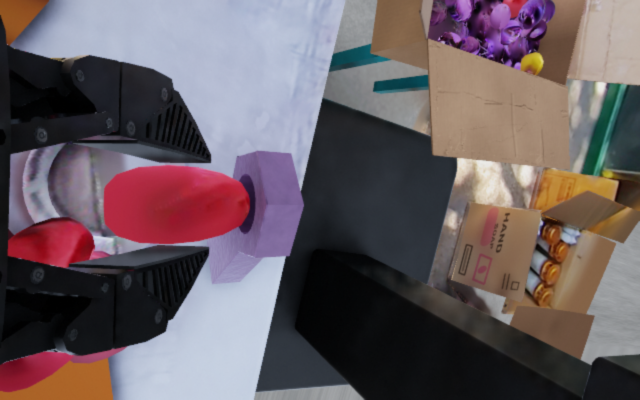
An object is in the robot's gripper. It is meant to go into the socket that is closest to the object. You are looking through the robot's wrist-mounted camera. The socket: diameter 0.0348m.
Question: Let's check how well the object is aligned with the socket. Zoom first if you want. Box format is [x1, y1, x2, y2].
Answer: [60, 110, 340, 390]
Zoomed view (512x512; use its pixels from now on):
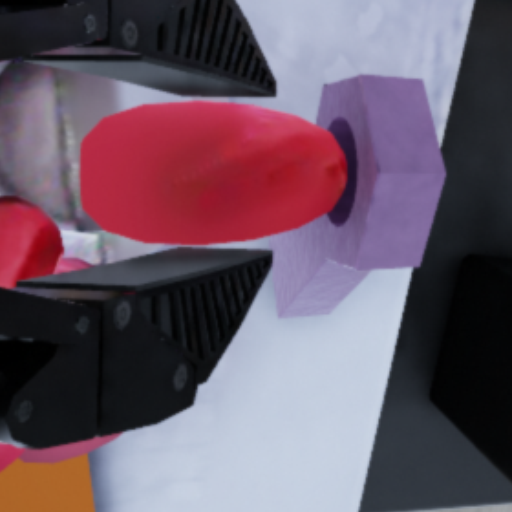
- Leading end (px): (344, 171)
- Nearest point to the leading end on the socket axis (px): (324, 171)
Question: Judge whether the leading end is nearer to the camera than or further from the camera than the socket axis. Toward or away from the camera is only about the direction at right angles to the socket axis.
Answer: Nearer
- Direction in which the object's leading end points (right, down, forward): [0.91, 0.00, 0.41]
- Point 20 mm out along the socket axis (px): (274, 170)
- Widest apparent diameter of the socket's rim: 111 px
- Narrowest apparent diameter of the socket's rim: 37 px
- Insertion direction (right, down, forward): [0.87, 0.02, 0.50]
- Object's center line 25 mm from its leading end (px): (255, 172)
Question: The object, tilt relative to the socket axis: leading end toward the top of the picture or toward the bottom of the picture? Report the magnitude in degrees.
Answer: 1° up
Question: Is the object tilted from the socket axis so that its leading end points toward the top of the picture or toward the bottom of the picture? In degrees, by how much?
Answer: 1° up
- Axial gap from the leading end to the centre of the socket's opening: 4.3 mm
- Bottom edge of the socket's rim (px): (337, 227)
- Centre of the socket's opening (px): (337, 171)
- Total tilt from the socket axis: 6°
